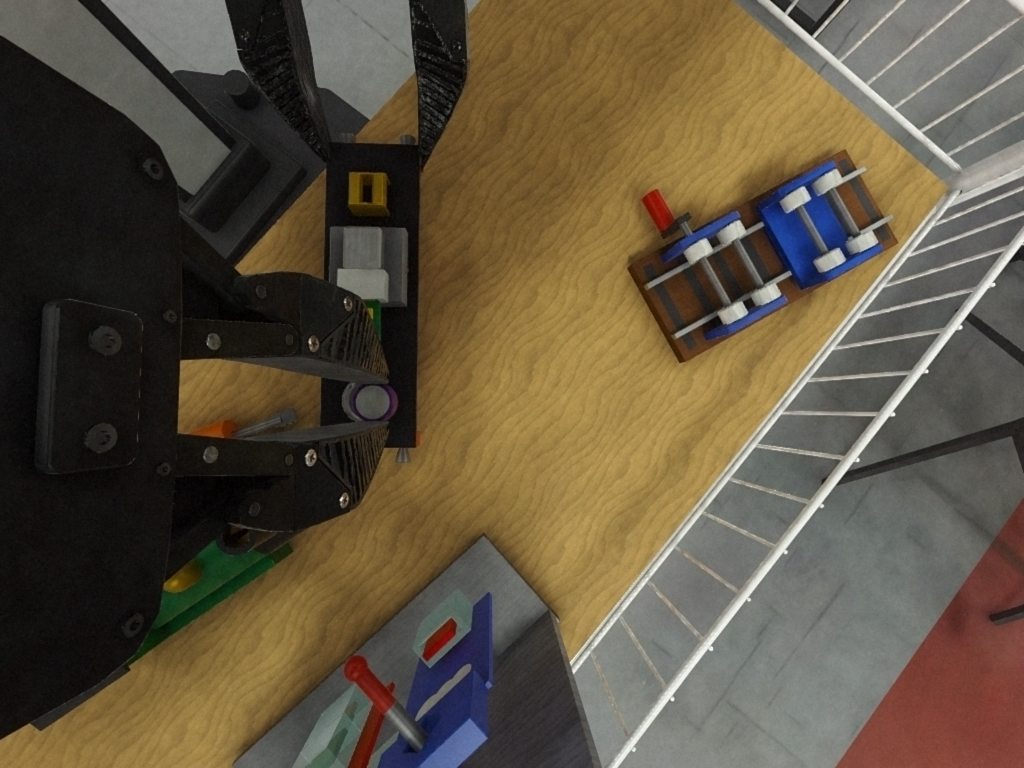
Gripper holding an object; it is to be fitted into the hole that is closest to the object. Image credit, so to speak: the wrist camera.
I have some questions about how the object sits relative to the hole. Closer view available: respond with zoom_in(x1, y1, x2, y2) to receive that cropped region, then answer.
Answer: zoom_in(310, 330, 440, 460)
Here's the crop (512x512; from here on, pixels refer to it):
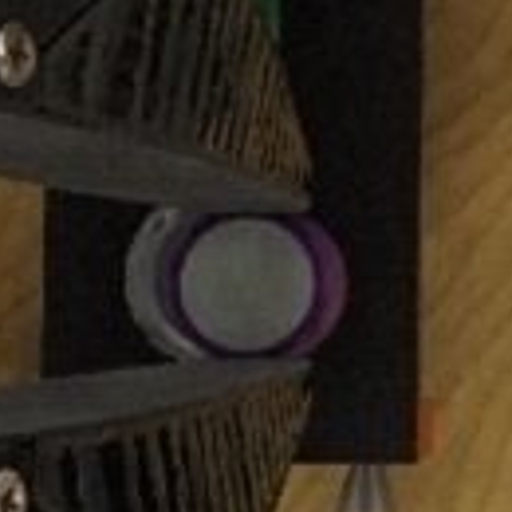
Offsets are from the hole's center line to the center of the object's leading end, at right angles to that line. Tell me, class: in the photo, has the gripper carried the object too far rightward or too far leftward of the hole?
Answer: It has carried it too far rightward.
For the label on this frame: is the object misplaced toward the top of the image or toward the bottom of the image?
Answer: Bottom
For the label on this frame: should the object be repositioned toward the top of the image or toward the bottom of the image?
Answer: Top
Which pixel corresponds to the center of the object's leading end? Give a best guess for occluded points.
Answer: (269, 285)
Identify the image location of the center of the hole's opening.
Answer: (218, 276)
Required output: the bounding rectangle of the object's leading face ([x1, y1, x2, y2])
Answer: [191, 208, 347, 362]
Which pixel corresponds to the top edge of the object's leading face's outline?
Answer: (270, 208)
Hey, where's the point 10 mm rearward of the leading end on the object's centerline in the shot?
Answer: (246, 284)
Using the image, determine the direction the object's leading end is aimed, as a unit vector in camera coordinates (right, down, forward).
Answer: [-0.04, 0.05, 1.00]
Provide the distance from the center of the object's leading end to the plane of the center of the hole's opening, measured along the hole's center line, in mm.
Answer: 16 mm
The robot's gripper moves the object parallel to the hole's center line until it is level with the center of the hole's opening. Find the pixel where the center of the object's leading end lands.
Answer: (299, 285)
